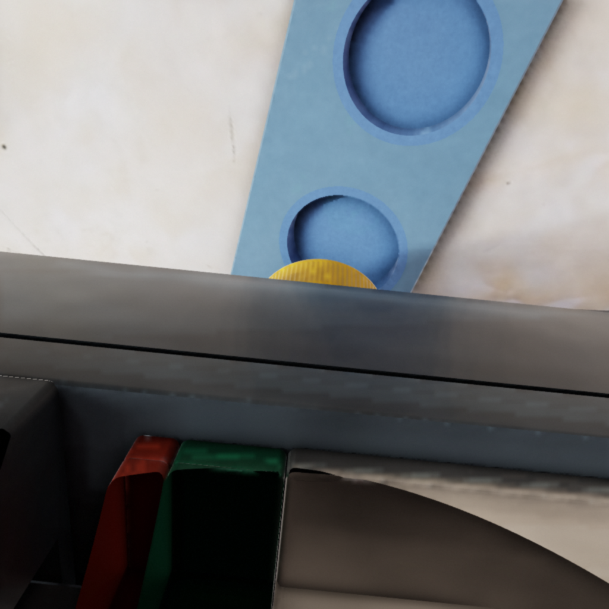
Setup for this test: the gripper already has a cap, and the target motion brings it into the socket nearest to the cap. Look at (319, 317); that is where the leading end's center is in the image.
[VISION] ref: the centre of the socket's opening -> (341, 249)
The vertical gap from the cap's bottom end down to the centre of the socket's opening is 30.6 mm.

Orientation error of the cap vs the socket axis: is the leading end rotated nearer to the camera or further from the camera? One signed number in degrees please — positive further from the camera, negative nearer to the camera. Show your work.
Leading end at (319, 317)
10 mm back along its center line: (316, 342)
If it were straight, that would be at (307, 342)
The difference has a component of 3.1 px nearer to the camera
At about 3.63 px/mm, that's 3.1 / 3.63 = 0.9 mm
Its rear end leans asin(0.9 / 10) = 5° that way, so its leading end points further from the camera
Final answer: 5
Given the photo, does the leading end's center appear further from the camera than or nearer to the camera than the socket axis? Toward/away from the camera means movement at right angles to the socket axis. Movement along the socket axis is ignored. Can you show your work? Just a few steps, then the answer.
Leading end at (319, 317), socket at (341, 249)
Gap along the axis ≈ 30.6 mm
Pushed straight in, it lands at (345, 256)
Its miss has a component of 4.9 px further from the camera
Scale that way ≈ 3.17 px/mm
Offset = 4.9 / 3.17 = 1.5 mm
Final answer: Further
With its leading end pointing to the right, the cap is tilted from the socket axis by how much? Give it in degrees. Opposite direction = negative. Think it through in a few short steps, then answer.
Leading end at (319, 317)
10 mm back along its center line: (316, 342)
If it were straight, that would be at (307, 342)
The difference has a component of 8.0 px to the right
At about 4.73 px/mm, that's 8.0 / 4.73 = 1.7 mm
Its rear end leans asin(1.7 / 10) = 10° that way, so its leading end points to the left
Final answer: -10
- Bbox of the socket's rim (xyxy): [287, 195, 398, 298]
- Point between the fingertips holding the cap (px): (317, 328)
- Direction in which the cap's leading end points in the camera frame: [0.08, -0.52, 0.85]
